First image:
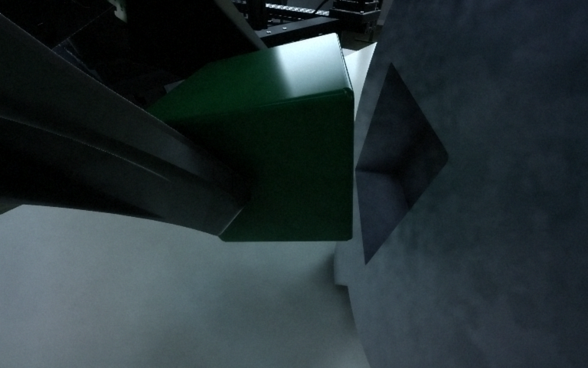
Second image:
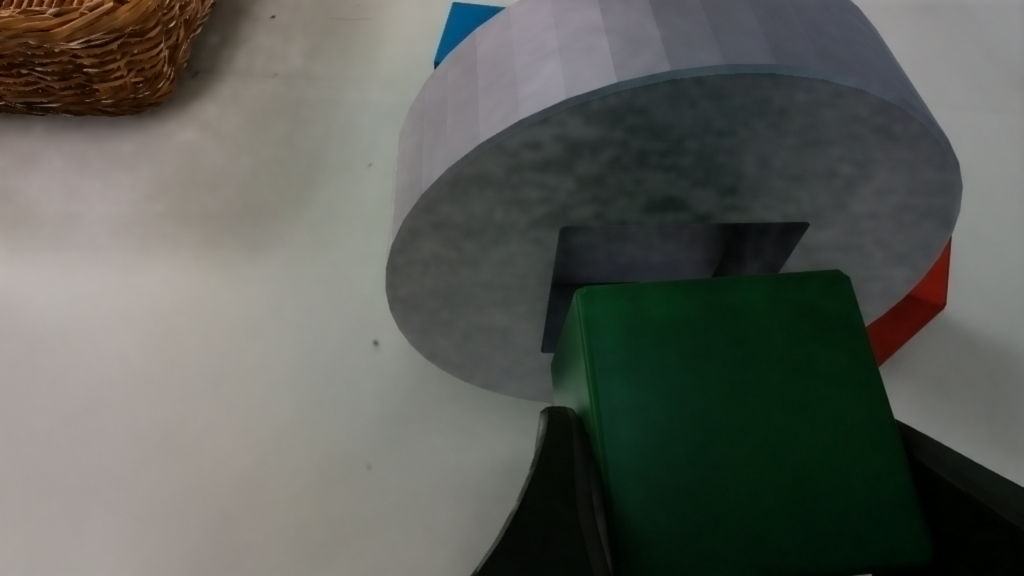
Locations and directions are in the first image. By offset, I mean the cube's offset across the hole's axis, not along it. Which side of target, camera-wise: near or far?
Near.
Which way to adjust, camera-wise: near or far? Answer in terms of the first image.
Far.
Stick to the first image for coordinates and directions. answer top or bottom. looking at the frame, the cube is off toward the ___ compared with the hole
top
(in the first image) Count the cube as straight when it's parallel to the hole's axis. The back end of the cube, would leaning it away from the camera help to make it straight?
No
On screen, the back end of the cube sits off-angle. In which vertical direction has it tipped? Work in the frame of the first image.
Down
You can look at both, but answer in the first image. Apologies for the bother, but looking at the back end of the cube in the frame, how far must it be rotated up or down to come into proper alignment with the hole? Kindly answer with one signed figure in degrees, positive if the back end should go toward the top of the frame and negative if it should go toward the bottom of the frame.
+11°
